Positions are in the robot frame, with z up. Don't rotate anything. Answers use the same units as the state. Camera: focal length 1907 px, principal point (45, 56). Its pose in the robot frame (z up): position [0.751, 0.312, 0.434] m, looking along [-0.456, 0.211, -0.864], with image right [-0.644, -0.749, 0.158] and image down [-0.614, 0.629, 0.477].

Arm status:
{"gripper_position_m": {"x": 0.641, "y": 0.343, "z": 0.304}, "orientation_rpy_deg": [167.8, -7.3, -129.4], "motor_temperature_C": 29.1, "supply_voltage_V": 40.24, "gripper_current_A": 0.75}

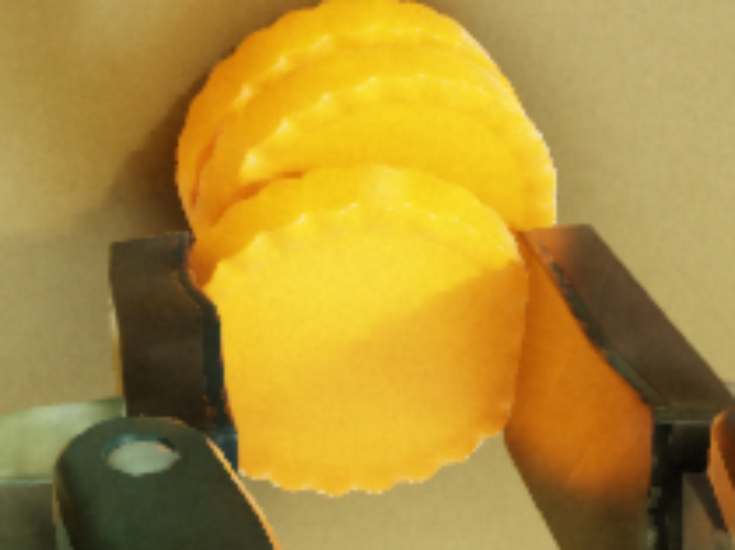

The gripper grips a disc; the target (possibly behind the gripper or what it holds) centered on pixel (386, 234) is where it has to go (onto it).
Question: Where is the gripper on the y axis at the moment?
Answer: 0.343
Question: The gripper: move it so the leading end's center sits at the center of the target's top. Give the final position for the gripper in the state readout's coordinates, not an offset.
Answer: {"x": 0.643, "y": 0.336, "z": 0.301}
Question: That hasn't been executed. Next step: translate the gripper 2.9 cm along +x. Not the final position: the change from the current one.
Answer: {"x": 0.029, "y": 0.000, "z": 0.000}
